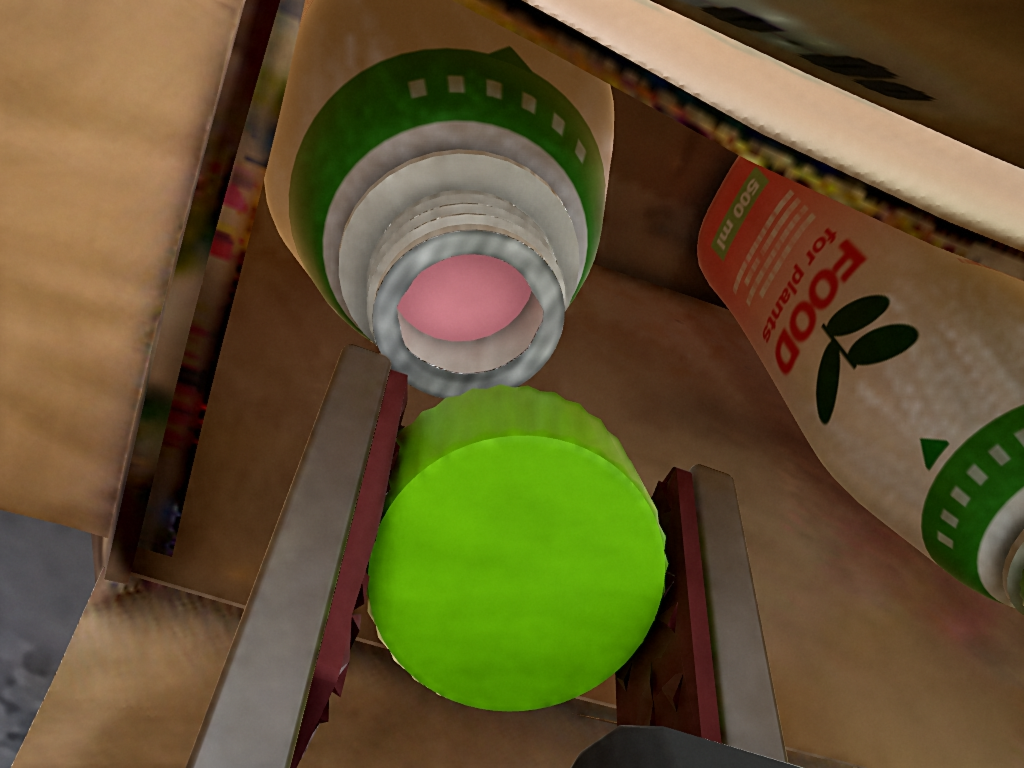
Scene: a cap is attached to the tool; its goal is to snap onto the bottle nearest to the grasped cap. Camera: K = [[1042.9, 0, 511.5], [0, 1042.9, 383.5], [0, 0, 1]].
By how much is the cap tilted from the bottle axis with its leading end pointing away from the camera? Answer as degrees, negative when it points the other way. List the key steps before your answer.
Leading end at (504, 518)
10 mm back along its center line: (512, 553)
If it were straight, that would be at (515, 578)
The difference has a component of 21.5 px toward the camera
At about 7.12 px/mm, that's 21.5 / 7.12 = 3.0 mm
Its back end leans asin(3.0 / 10) = 17° that way, so its leading end points away from the camera
Final answer: 17

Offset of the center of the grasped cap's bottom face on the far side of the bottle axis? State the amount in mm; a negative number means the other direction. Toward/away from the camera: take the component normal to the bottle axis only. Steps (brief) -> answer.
Leading end at (504, 518), bottle at (469, 319)
Gap along the axis ≈ 27.6 mm
Pushed straight on, it lands at (481, 389)
Its miss has a component of 71.5 px away from the camera
Scale that way ≈ 6.45 px/mm
Offset = 71.5 / 6.45 = 11.1 mm
Final answer: 11.1
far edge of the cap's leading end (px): (527, 641)
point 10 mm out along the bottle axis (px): (476, 358)
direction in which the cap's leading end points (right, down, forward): [-0.09, -0.25, 0.96]
